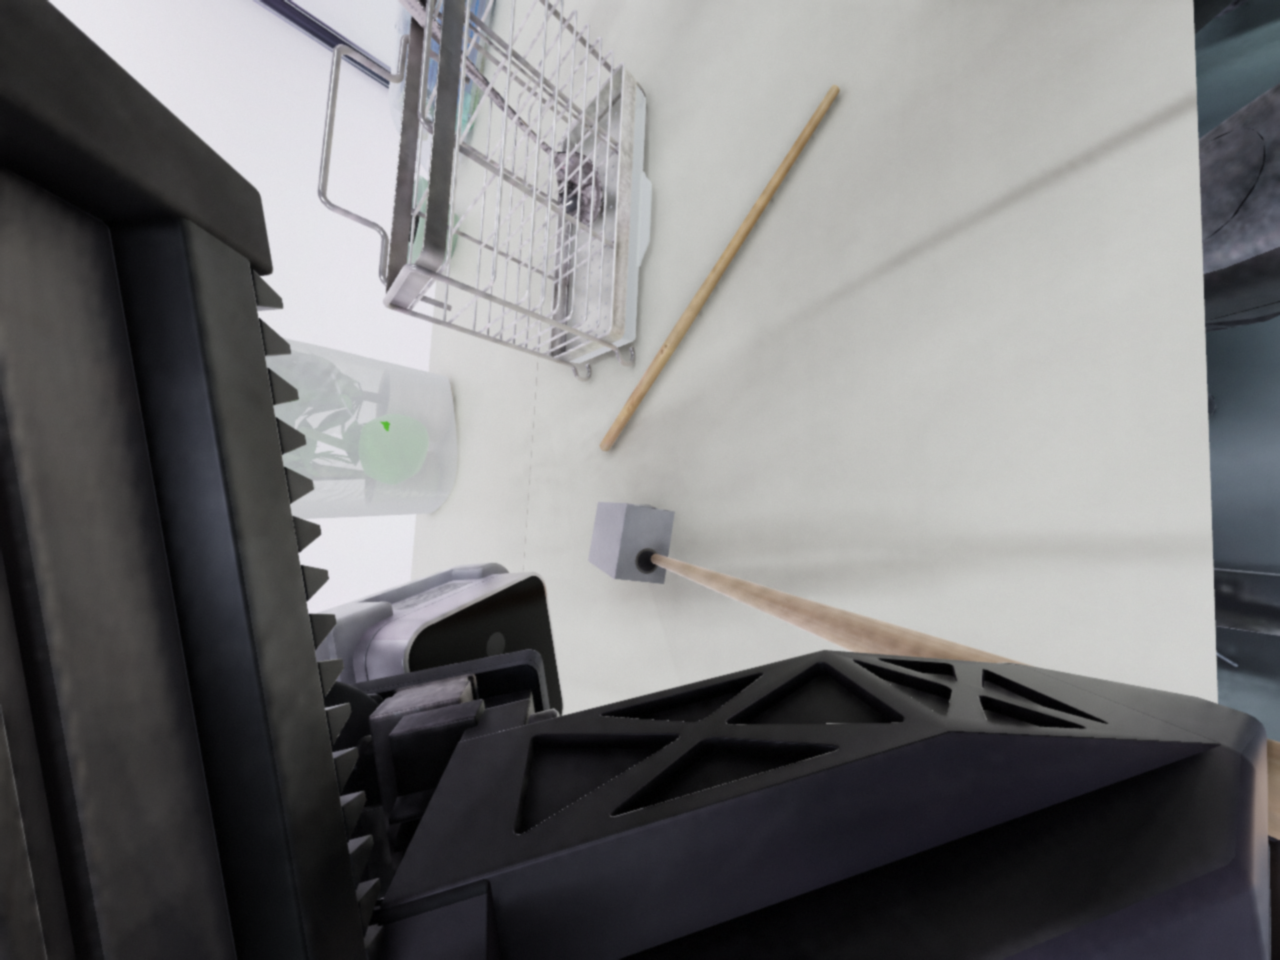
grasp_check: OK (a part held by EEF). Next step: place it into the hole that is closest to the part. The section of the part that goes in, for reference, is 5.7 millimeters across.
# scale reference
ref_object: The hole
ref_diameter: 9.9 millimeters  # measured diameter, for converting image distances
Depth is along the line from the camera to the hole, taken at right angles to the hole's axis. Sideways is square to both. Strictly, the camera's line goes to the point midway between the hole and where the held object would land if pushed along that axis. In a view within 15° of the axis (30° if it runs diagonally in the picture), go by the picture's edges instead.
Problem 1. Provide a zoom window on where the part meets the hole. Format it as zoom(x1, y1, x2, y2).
zoom(620, 500, 720, 600)
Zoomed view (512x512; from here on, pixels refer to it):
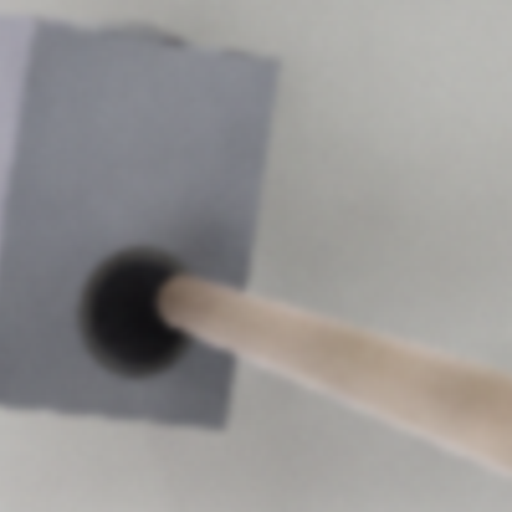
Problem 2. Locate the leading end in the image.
[179, 300]
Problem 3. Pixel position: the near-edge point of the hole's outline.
[94, 293]
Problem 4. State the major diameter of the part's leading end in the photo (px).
52
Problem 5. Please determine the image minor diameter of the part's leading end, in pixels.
47
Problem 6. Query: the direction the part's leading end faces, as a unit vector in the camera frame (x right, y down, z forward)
[-0.34, 0.05, 0.94]
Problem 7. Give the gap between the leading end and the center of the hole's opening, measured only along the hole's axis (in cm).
0.35
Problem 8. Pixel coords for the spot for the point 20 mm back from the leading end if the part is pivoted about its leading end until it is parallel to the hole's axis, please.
[269, 335]
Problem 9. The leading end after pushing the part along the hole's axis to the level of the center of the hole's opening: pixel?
[166, 295]
